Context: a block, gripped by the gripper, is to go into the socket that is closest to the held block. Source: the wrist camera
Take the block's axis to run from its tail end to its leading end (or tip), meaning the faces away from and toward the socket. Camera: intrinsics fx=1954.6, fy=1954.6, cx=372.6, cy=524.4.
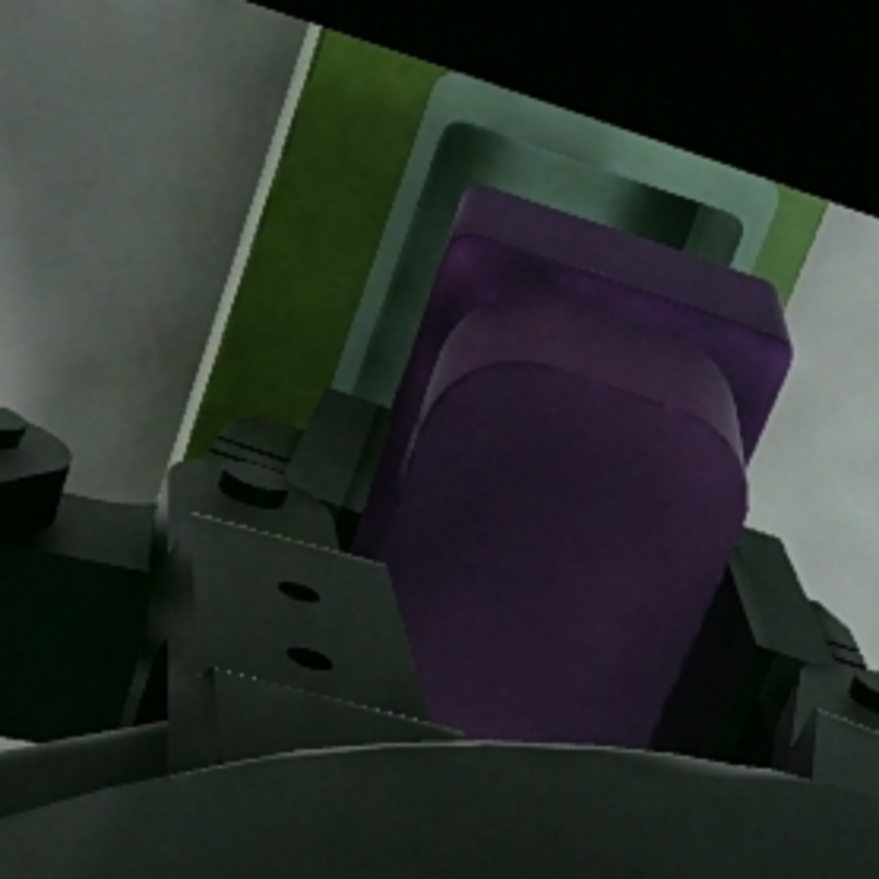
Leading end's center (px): (515, 524)
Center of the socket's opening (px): (494, 451)
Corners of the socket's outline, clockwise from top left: (447, 115), (749, 219), (536, 751), (256, 668)
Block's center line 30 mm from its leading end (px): (498, 663)
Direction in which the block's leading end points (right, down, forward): [0.11, -0.39, 0.91]
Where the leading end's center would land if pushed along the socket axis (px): (489, 447)

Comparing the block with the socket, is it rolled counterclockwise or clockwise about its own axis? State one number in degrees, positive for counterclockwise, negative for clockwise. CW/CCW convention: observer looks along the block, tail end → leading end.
1.2

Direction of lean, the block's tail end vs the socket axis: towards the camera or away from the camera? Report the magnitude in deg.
Away, 1.4°

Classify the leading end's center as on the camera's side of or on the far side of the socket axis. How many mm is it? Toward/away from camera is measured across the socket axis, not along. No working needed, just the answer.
Camera's side, 0.6 mm

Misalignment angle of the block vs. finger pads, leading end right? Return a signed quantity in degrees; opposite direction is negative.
0.3

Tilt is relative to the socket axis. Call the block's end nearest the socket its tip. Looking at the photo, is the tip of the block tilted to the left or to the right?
To the right.

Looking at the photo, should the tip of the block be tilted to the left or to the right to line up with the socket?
To the left.
